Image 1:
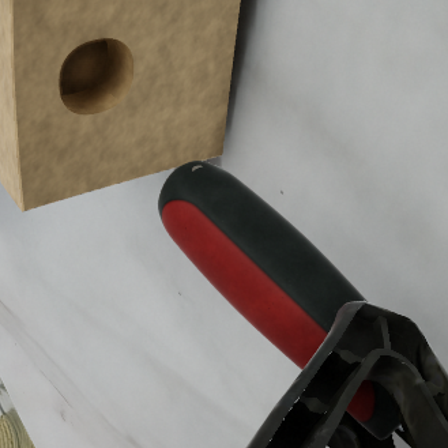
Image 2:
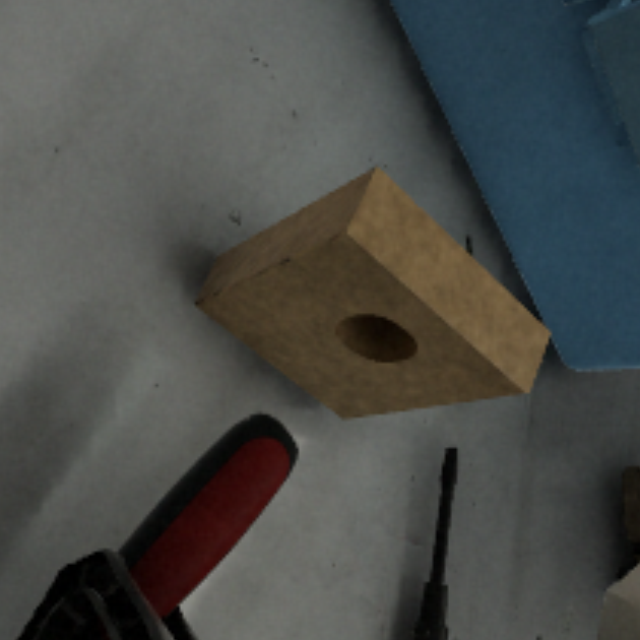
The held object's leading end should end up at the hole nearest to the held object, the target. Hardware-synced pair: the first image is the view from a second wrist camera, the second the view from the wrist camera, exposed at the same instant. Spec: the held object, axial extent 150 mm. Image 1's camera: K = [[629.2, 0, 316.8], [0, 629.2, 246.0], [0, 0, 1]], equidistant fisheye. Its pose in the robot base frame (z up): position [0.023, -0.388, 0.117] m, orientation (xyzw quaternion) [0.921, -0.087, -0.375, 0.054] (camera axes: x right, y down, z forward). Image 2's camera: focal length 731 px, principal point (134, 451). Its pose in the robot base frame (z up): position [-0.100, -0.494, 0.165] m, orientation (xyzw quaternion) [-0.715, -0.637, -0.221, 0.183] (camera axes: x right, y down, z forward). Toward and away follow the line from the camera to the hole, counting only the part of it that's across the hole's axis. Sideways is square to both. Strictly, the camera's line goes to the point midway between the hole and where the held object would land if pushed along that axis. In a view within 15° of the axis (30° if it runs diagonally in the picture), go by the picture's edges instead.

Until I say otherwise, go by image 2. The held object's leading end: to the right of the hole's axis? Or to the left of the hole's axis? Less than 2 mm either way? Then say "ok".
Left

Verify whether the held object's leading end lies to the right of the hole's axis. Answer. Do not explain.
No

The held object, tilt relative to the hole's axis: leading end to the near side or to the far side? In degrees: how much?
Far side, 2°

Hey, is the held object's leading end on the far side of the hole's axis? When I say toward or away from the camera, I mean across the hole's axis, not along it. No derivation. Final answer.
No

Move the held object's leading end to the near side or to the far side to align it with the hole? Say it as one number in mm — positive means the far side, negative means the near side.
+4.6

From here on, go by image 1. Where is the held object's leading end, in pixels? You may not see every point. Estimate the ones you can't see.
(176, 180)

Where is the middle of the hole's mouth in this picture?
(97, 77)

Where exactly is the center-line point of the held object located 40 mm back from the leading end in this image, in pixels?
(305, 311)

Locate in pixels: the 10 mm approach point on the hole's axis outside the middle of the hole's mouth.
(115, 90)

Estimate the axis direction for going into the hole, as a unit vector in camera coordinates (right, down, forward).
[-0.68, -0.51, 0.53]

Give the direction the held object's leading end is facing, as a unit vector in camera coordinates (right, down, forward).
[-0.69, -0.66, 0.29]

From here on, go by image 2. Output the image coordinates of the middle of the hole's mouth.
(375, 339)

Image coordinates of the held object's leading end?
(280, 428)

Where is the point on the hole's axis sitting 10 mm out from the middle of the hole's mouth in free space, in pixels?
(360, 372)

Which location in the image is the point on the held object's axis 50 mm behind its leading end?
(134, 586)

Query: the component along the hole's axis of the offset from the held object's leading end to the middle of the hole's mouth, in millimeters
33.6 mm

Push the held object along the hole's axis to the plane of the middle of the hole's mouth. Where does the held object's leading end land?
(333, 312)

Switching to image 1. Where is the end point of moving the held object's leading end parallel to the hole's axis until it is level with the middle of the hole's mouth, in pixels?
(106, 121)
